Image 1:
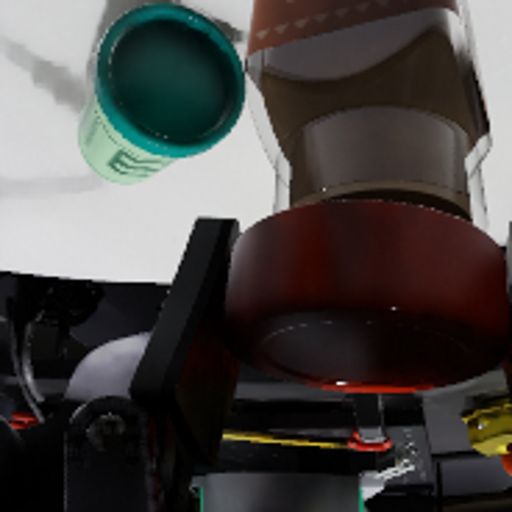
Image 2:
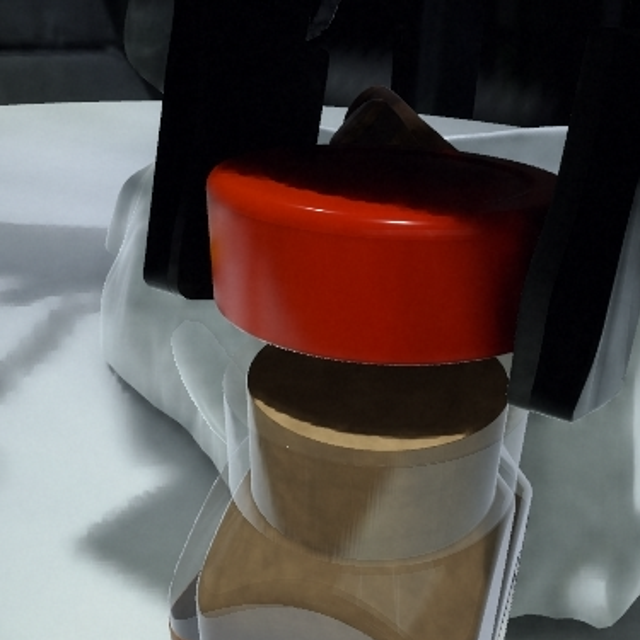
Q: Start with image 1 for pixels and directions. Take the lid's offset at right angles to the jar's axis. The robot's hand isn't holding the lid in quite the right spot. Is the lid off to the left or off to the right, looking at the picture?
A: It's off to the left.
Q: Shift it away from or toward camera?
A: Away
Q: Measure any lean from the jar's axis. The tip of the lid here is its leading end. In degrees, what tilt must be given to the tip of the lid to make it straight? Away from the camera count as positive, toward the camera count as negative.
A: -2.0°
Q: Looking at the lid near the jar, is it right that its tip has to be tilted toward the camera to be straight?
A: Yes
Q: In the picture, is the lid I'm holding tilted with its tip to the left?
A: No
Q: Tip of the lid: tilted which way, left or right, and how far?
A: 4.0° to the right
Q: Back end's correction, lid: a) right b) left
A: a
